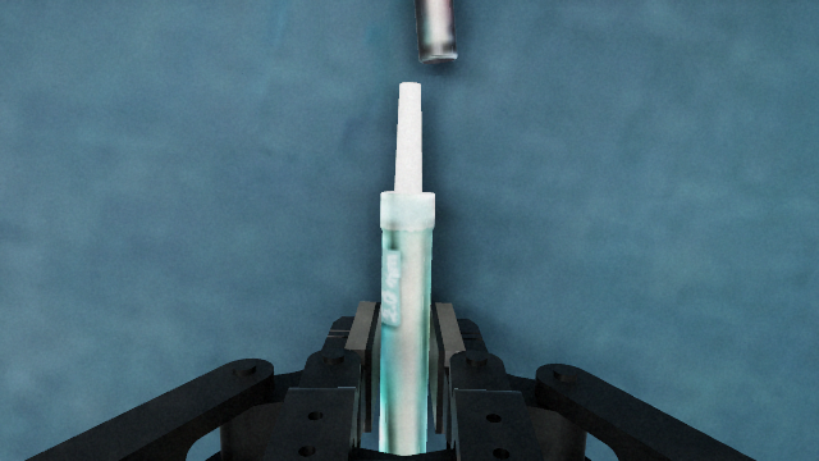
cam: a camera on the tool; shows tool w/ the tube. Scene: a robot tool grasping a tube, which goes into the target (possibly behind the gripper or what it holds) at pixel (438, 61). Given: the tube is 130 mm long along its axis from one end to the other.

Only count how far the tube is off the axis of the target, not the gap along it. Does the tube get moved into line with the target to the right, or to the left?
right
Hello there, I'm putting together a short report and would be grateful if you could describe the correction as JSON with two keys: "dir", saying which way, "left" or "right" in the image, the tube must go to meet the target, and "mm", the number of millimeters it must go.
{"dir": "right", "mm": 8.4}
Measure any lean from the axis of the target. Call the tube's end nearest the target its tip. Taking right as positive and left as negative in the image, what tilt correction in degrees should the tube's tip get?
-6°
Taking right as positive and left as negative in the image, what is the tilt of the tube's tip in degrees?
6°
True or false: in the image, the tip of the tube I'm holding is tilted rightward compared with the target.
True
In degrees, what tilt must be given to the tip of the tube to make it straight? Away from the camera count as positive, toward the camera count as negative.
-4°
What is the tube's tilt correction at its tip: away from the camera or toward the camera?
The tip needs 4° toward the camera.
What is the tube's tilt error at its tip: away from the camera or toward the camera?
The tip is off by 4° away from the camera.
